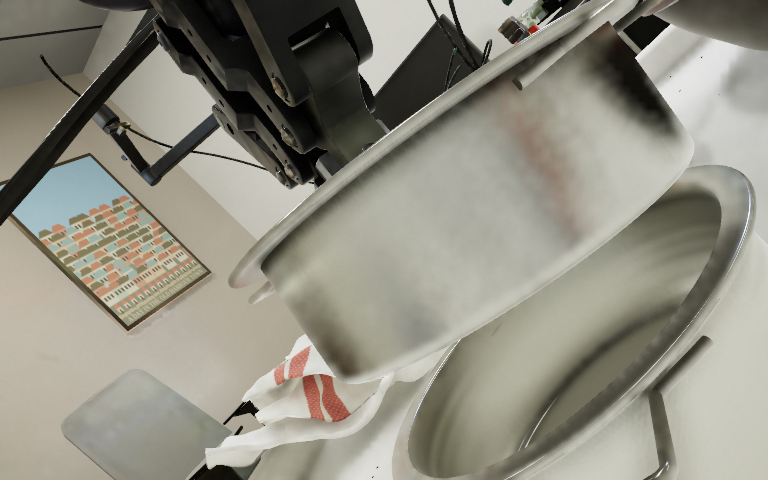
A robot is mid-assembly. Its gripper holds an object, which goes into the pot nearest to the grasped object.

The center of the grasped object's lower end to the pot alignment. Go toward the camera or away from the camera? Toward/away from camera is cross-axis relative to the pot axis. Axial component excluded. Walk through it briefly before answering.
Leading end at [506, 266], pot at [543, 318]
Gap along the axis ≈ 15.9 mm
Pushed straight in, it lands at [558, 318]
Its miss has a component of 11.1 px toward the camera
Scale that way ≈ 1.52 px/mm
Offset = 11.1 / 1.52 = 7.3 mm
Answer: away

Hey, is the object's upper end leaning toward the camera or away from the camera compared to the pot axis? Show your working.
If it were straight, the object would be seen about 78° from end-on
It's seen about 82° from end-on
Its upper end leans 82 - 78 = 4° away from the camera, so its leading end points toward the camera
Answer: away

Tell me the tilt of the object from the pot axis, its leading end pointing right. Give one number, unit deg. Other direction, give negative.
-10

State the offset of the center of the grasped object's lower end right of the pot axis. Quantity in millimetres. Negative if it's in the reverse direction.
2.3
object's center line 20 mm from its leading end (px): [452, 189]
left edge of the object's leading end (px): [347, 374]
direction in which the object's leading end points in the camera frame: [0.57, 0.82, -0.02]
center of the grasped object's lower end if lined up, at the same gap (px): [493, 268]
